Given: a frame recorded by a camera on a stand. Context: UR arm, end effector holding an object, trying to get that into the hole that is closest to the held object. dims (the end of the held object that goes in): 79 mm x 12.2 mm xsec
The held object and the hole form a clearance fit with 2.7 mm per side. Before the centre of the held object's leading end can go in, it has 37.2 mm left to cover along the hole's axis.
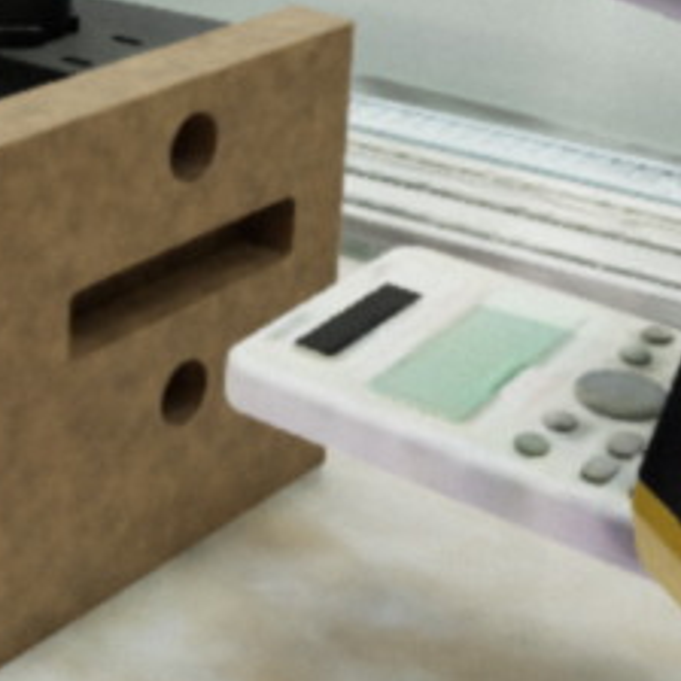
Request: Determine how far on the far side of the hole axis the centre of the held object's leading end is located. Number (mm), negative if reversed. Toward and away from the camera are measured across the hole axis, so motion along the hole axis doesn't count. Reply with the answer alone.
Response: -2
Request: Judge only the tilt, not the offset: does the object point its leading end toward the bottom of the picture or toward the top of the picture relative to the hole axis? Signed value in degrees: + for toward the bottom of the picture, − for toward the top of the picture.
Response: 1
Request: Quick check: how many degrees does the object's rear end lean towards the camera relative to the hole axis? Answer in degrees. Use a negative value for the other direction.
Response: -3
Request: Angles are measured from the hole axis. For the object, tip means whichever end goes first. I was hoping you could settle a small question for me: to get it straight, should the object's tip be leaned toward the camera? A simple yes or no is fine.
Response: No
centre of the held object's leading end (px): (313, 315)
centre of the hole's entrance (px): (189, 273)
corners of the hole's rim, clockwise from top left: (69, 293), (295, 192), (292, 255), (67, 365)
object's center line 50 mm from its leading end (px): (513, 388)
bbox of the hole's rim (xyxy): [67, 192, 295, 365]
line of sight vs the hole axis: 55°
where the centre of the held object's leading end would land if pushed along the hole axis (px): (187, 266)
